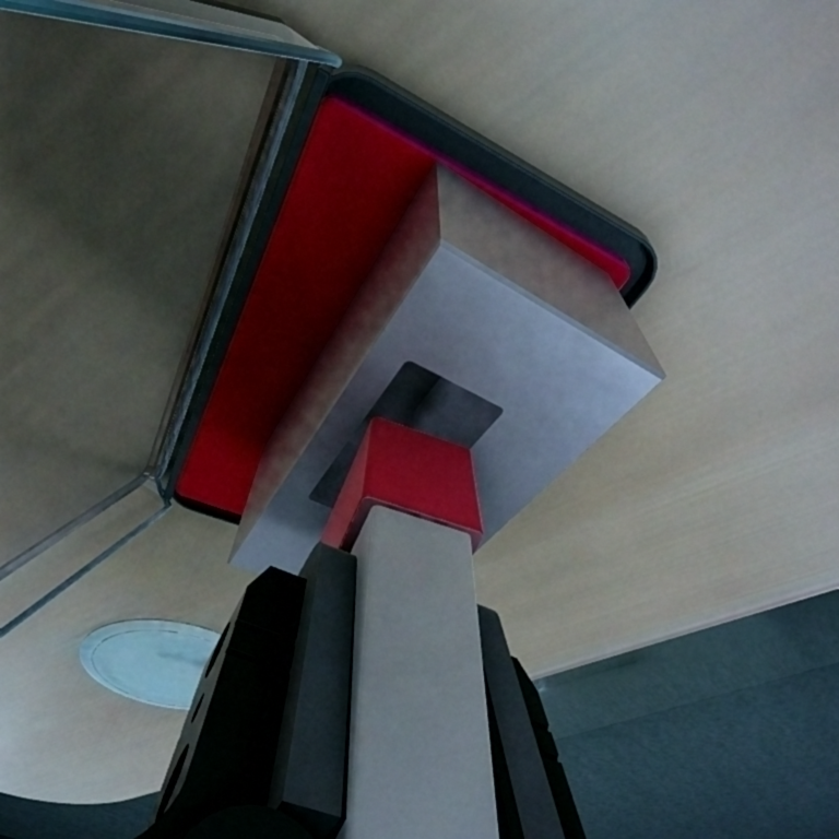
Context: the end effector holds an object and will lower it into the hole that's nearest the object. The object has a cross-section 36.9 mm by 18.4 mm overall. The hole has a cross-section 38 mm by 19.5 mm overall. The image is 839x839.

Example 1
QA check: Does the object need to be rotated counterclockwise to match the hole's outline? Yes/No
No
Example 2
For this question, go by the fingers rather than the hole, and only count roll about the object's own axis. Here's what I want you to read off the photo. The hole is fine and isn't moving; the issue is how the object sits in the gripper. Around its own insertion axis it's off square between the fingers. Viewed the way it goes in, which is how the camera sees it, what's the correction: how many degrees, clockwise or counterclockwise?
7 degrees clockwise
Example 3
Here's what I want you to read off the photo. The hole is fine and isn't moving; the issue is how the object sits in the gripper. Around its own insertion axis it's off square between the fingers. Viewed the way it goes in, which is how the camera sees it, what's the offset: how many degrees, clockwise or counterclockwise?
7 degrees counterclockwise
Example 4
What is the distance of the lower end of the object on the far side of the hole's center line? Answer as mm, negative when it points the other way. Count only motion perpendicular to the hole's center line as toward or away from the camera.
9.3
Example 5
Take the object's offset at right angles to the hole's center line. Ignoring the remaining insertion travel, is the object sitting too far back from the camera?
Yes.
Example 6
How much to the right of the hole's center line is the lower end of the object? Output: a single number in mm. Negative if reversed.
-2.0
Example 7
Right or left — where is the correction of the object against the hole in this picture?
Right
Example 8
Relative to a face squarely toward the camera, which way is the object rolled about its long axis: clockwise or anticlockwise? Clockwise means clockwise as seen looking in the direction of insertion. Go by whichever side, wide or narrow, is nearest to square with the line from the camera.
clockwise
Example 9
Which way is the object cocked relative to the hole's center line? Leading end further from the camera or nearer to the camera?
further
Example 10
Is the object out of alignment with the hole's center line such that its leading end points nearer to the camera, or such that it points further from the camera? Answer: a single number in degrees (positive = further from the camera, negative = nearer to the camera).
9
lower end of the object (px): [385, 510]
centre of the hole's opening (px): [399, 457]
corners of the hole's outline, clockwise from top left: [407, 358], [505, 409], [393, 532], [306, 498]
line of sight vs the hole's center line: 43°
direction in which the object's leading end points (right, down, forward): [-0.01, -0.50, 0.87]
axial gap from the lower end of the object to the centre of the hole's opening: 4.9 mm
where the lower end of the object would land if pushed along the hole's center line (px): [386, 491]
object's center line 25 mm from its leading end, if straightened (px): [377, 635]
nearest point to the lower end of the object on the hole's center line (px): [398, 476]
